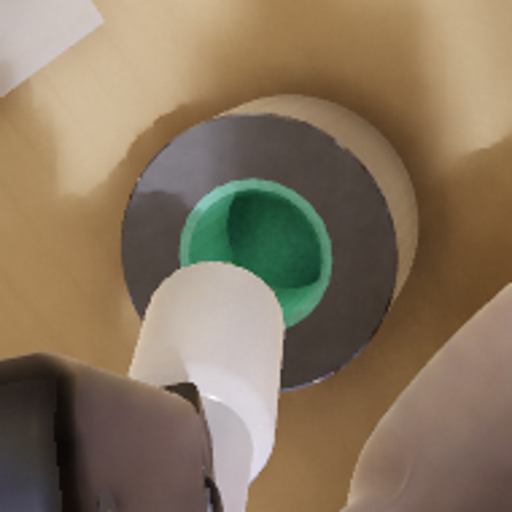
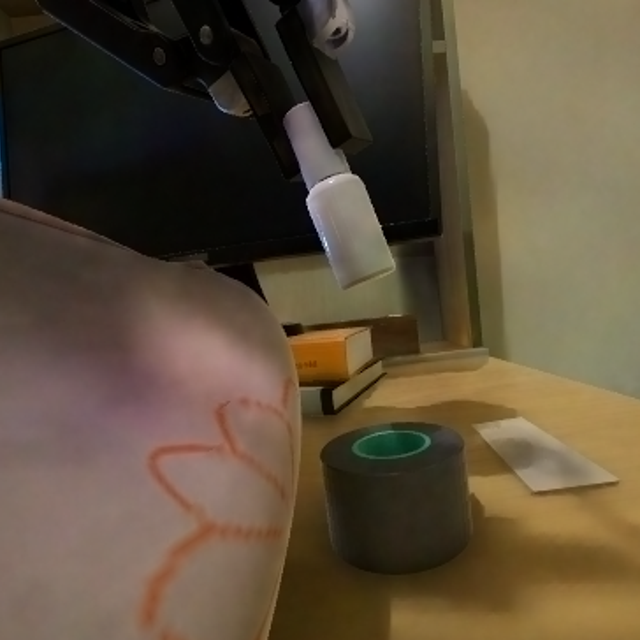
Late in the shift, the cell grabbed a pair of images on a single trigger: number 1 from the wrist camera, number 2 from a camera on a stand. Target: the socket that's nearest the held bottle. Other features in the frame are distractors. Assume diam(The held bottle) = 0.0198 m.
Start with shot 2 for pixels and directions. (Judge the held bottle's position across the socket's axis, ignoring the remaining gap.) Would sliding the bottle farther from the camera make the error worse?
No
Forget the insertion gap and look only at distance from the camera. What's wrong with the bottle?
Too close to the camera.
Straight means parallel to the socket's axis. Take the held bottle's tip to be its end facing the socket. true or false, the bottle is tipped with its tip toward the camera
false
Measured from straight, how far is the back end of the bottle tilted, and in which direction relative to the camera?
2°, toward the camera
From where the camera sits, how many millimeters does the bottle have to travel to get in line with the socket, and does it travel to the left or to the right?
1 mm, to the right
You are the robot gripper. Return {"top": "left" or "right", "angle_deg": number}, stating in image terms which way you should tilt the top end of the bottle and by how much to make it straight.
{"top": "right", "angle_deg": 15}
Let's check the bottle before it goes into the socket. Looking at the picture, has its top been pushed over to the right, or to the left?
Left
